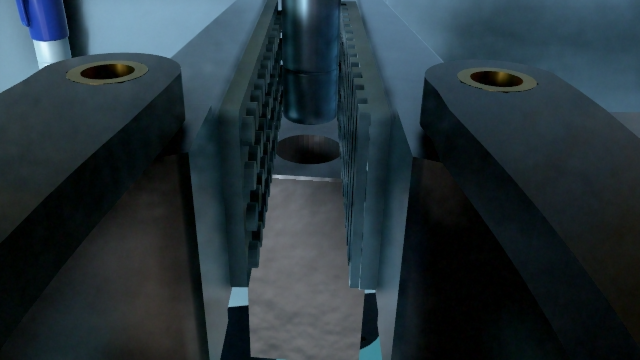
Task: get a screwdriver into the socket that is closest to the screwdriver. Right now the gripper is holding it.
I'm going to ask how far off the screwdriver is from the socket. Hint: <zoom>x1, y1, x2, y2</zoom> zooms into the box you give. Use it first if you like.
<zoom>220, 0, 420, 200</zoom>
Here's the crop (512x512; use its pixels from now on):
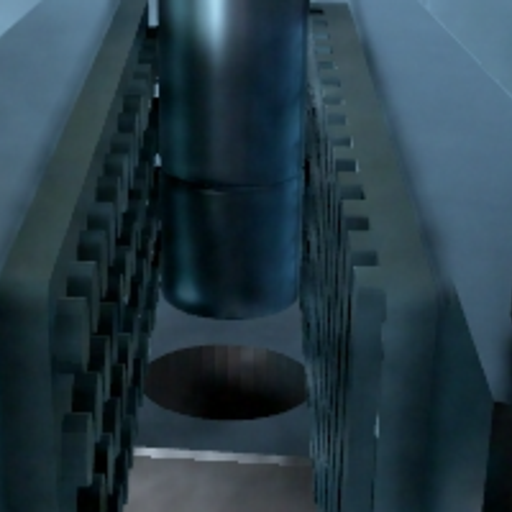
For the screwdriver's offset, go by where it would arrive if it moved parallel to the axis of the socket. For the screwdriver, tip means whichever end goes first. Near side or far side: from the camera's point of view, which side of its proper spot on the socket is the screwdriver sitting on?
Far side
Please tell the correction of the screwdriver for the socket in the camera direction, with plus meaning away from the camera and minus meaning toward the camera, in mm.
-3 mm
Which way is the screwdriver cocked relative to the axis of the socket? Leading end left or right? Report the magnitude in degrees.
right, 1°
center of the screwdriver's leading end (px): (230, 294)
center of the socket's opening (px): (227, 380)
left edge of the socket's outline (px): (138, 378)
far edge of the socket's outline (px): (227, 344)
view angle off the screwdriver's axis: 68°
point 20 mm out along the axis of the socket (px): (232, 129)
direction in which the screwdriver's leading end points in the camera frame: [-0.02, 0.87, 0.49]
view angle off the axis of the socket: 64°
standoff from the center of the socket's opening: 6 mm
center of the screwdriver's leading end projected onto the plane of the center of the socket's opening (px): (229, 363)
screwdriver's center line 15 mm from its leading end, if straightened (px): (234, 104)
